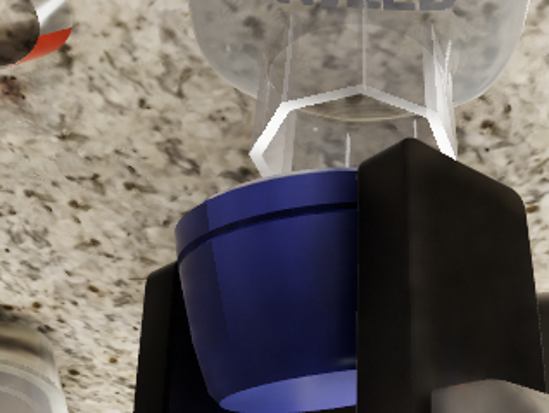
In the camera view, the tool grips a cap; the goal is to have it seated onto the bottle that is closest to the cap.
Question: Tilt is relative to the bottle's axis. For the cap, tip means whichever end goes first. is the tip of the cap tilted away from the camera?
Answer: no

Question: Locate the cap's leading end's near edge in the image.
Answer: [314, 163]

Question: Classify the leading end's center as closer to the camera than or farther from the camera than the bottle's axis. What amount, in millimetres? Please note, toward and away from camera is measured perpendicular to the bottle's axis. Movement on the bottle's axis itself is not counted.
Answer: farther, 1 mm

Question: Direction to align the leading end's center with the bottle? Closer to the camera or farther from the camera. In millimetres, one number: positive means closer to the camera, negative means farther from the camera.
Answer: 1

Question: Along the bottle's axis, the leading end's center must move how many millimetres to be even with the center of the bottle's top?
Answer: 9 mm

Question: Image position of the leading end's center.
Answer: [305, 216]

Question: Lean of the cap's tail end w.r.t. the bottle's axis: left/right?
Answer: right

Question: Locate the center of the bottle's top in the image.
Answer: [354, 161]

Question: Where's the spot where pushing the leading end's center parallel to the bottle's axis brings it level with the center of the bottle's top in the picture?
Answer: [309, 163]
